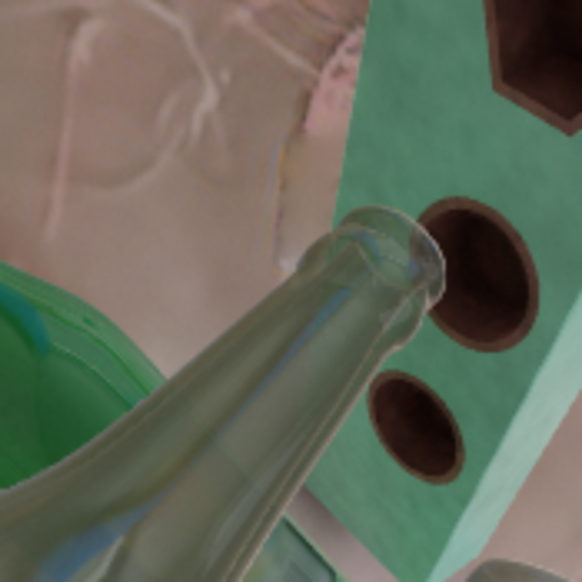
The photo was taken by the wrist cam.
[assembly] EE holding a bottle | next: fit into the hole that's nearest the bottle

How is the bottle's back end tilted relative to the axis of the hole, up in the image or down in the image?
down

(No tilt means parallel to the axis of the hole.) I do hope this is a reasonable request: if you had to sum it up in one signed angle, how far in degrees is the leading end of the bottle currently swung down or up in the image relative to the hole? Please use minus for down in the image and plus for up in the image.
+16°

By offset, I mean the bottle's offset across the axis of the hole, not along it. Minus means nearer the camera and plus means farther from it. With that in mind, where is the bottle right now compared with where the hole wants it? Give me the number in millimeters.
-6 mm

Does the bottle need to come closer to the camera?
No.

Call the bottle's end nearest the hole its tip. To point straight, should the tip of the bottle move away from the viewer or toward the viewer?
away

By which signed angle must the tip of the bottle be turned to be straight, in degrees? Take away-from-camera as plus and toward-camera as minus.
+4°

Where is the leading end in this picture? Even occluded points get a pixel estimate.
(396, 252)

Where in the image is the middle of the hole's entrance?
(469, 278)

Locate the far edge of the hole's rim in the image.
(427, 299)

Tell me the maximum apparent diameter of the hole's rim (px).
140 px

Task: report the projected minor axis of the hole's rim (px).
102 px

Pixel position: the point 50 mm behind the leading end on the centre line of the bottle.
(250, 415)

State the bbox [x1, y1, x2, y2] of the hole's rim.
[416, 209, 528, 342]

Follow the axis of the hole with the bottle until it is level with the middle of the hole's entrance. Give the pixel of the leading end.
(458, 217)

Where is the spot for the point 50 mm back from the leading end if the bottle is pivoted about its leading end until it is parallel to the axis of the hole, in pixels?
(213, 355)

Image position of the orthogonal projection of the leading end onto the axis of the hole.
(409, 313)
